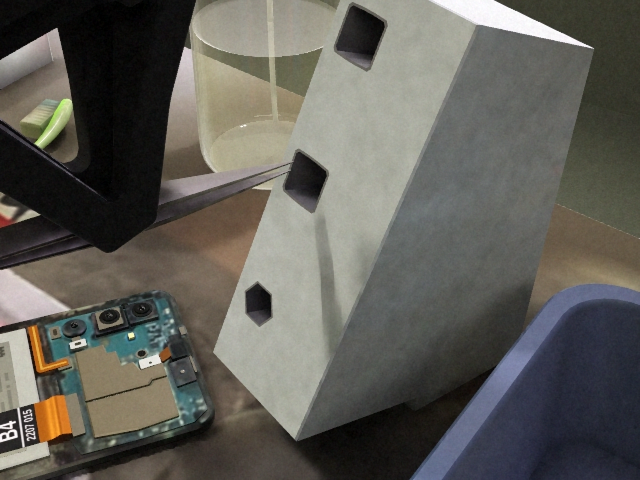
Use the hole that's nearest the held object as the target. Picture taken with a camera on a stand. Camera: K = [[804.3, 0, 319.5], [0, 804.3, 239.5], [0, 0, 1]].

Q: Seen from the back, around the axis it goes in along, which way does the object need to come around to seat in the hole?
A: Counterclockwise
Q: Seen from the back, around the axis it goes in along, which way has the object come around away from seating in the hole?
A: Clockwise
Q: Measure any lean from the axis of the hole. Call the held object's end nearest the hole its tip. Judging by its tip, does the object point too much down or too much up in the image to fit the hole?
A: up
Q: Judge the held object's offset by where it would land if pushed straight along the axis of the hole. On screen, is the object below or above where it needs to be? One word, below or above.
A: above
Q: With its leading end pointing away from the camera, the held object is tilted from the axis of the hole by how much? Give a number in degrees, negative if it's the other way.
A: -6.2
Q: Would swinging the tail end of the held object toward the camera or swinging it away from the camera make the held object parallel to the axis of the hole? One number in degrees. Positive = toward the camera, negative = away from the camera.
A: 6.2
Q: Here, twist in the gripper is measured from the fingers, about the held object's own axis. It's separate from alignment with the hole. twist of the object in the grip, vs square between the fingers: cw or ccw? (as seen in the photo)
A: cw
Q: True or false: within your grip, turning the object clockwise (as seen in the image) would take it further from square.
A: True
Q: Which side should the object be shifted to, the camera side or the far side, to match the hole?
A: The far side, 2 mm.
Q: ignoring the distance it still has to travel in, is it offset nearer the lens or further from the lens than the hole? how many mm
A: nearer the lens, 2 mm
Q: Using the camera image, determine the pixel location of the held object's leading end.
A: (291, 166)
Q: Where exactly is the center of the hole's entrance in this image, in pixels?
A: (305, 180)
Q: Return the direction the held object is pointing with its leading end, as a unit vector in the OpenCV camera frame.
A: [0.74, -0.27, 0.61]
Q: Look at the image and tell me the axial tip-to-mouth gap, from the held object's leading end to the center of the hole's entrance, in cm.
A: 0.7
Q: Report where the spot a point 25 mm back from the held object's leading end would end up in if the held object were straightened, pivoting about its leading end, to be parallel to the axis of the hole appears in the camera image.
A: (221, 167)
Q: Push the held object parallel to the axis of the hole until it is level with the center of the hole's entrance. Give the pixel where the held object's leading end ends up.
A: (309, 165)
